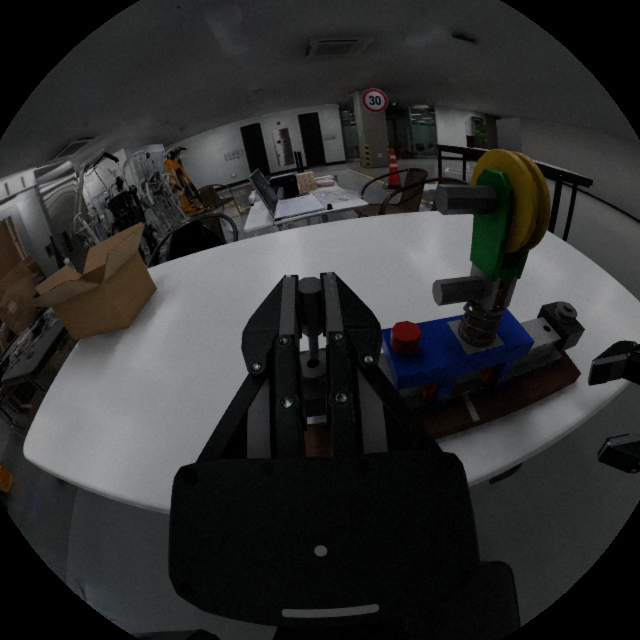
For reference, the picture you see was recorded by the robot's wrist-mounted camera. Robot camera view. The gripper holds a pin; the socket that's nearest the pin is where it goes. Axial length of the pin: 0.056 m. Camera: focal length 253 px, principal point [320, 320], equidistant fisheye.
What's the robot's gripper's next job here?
Swing the pin's top 6.3° left and 4.3° to the far side, pivoting on its bottom. Shift the pin 2.0 mm left and 1.5 mm to the near side. Then guide it straight in.
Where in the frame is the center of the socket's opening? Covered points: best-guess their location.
[313, 363]
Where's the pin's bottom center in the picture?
[314, 356]
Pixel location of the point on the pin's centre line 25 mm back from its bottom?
[312, 329]
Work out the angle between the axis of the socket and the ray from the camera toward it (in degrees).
41.6
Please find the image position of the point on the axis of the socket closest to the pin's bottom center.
[312, 359]
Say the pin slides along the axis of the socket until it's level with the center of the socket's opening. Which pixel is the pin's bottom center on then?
[315, 360]
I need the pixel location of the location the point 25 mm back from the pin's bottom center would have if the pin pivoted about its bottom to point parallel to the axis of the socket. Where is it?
[307, 328]
